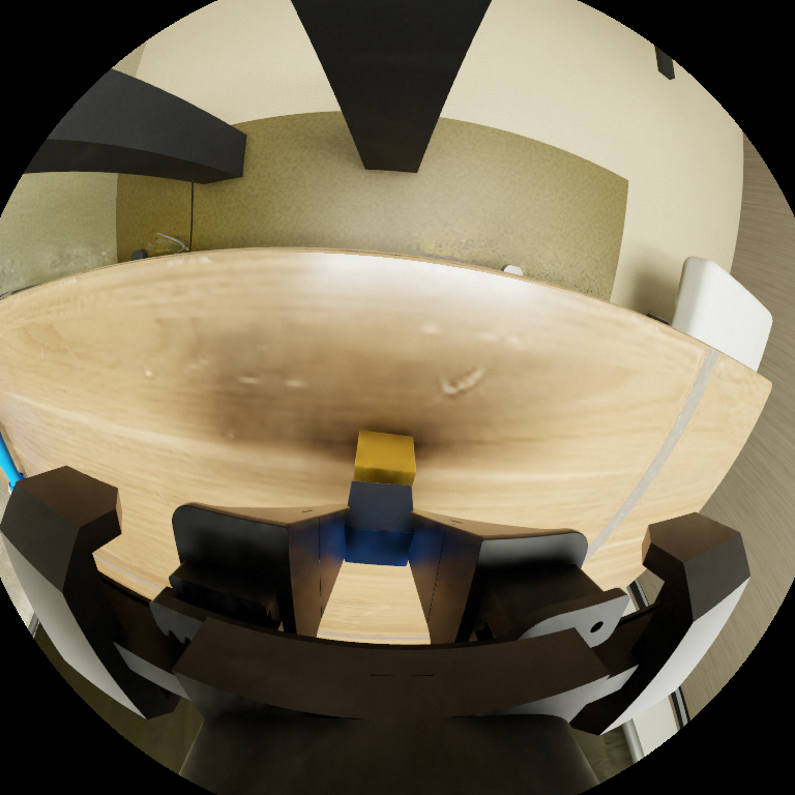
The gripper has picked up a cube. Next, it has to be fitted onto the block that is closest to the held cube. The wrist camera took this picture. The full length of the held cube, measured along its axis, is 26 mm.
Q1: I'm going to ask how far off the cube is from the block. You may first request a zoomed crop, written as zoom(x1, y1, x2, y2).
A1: zoom(310, 420, 450, 560)
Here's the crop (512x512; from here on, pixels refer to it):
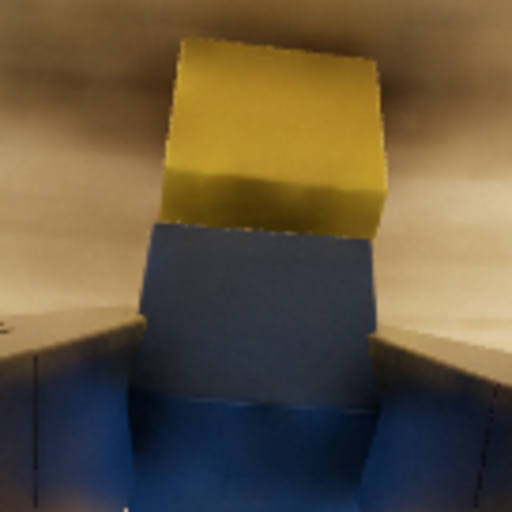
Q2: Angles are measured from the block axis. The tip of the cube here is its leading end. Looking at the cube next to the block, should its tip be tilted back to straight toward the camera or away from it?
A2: Its tip should be tilted back toward the camera.
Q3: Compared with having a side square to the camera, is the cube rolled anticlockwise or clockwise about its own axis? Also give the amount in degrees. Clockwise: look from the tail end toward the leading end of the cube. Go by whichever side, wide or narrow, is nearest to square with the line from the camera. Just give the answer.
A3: 2° clockwise
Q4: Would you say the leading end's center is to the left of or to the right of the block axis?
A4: left
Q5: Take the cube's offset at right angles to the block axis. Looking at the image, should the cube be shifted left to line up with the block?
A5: No
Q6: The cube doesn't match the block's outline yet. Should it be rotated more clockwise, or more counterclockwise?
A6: It should be rotated more clockwise.
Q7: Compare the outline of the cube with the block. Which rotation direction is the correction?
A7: Clockwise
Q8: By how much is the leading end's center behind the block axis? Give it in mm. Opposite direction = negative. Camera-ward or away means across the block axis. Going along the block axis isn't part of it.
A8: -0.3
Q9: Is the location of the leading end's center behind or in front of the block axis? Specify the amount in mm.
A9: 0.3 mm in front
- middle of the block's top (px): (262, 257)
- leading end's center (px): (255, 300)
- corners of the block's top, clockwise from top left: (162, 166), (391, 192), (349, 334), (148, 313)
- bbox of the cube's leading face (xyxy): [149, 217, 373, 372]
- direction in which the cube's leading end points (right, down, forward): [-0.01, -0.43, 0.90]
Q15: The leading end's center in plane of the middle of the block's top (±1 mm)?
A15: no
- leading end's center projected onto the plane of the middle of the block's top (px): (256, 255)
